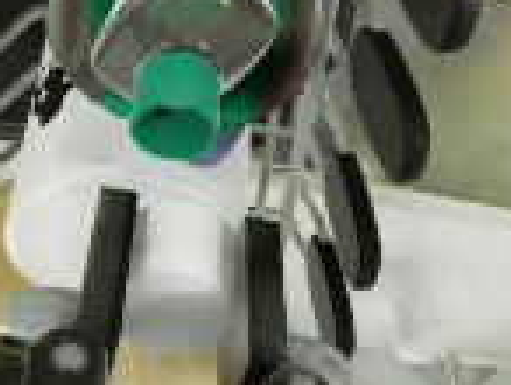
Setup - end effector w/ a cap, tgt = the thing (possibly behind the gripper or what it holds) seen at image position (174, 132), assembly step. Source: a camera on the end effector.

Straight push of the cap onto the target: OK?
Not yet. Swing the cap's back end 11° away from the camera, pivoting on its leading end. Move the cap 2 mm left and 6 mm away from the camera. Then guide it straight on.

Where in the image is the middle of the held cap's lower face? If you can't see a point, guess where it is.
[174, 244]

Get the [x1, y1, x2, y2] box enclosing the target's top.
[129, 101, 218, 160]

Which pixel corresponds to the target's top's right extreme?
[218, 136]

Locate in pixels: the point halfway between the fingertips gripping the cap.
[176, 245]

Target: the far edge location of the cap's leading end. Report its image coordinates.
[171, 284]

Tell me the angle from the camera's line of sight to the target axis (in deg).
48°

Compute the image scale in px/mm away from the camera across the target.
2.9

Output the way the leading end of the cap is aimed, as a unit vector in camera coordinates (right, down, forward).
[-0.01, -0.63, 0.78]

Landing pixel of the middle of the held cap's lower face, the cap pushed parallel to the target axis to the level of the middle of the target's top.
[185, 115]

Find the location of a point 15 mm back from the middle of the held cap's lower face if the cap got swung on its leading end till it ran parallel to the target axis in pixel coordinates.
[169, 310]

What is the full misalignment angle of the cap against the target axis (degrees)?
11°
